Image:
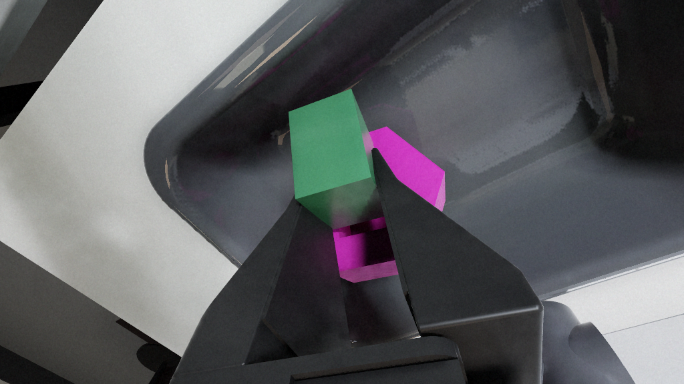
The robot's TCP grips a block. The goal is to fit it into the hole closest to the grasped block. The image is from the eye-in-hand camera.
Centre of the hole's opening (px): [360, 193]
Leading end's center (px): [353, 183]
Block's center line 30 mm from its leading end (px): [330, 149]
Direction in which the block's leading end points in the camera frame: [0.32, 0.40, 0.86]
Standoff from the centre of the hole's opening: 8 mm
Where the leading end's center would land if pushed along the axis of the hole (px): [358, 191]
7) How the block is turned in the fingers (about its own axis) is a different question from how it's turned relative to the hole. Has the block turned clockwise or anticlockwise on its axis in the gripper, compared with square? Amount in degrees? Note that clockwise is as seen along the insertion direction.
0°
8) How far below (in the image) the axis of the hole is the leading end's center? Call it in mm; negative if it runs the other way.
-1
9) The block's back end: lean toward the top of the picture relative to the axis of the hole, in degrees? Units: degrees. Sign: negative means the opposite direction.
0
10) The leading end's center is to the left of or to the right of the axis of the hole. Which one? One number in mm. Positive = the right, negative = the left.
-1
